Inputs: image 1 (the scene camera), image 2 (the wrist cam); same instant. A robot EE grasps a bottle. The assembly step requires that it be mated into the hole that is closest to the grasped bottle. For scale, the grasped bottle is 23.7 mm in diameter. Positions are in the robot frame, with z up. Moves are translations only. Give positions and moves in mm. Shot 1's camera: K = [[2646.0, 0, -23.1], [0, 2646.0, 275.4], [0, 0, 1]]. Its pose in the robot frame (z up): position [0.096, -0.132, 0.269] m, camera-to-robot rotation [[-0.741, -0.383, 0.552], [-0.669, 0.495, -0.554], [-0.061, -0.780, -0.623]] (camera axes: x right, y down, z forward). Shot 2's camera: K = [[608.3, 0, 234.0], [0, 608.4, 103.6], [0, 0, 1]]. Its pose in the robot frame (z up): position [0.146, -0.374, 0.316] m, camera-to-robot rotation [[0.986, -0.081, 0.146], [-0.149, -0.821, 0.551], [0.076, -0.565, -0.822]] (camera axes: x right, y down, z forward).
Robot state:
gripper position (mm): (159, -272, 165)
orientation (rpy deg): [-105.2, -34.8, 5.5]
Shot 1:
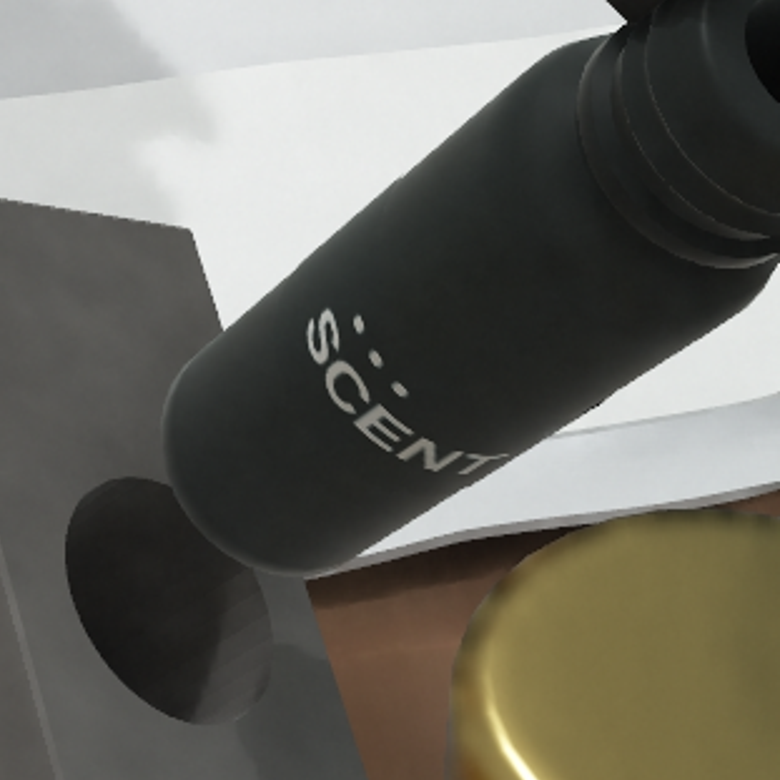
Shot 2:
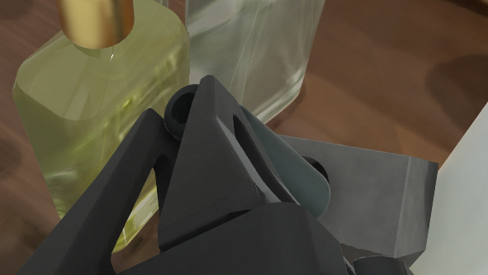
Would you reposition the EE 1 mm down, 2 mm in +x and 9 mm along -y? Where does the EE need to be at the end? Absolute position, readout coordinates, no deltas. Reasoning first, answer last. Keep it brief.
Now at (159, -272, 165)
Move by (2, -9, -1)
x: 159 + 2 = 161
y: -272 - 9 = -281
z: 165 - 1 = 164
So: (161, -281, 164)
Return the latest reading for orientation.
[-105.2, -34.8, 5.5]
